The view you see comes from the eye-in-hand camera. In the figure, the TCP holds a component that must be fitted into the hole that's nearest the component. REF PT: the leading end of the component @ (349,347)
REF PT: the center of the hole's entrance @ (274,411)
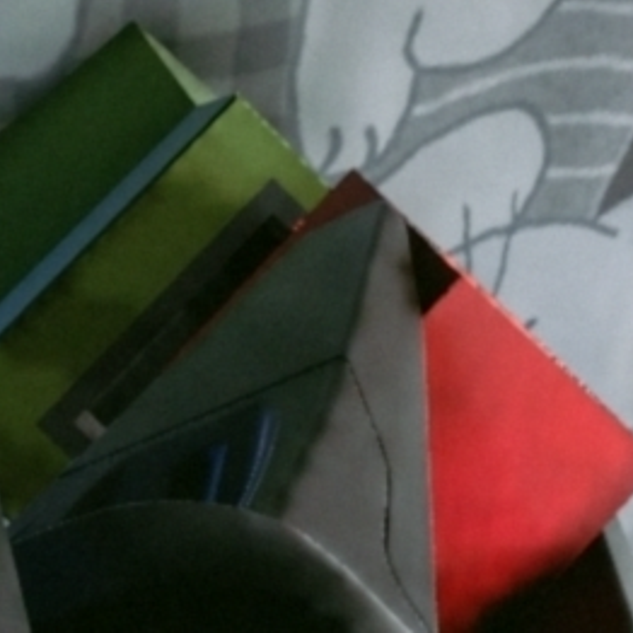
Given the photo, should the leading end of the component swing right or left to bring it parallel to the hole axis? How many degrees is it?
Right, 5°
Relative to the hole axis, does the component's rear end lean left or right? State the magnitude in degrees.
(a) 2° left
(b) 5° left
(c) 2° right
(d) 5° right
d
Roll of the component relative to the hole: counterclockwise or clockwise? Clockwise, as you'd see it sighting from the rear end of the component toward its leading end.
Counterclockwise
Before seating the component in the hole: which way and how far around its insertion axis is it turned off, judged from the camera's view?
counterclockwise 4°
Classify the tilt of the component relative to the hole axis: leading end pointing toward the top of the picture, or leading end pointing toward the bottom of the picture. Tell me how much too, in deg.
Up, 18°
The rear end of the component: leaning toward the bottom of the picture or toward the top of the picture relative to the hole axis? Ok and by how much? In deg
Down, 18°
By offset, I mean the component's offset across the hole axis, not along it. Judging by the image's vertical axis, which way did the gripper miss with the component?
Up
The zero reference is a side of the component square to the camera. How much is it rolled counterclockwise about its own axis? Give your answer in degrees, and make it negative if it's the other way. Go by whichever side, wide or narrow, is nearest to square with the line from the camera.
13
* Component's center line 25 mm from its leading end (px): (434,468)
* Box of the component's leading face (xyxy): [160, 166, 523, 515]
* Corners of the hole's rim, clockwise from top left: (272,212), (462,402), (275,616), (73,422)
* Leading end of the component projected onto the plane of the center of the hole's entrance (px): (329,335)
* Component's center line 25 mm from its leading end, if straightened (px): (417,387)
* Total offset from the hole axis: 10.8 mm
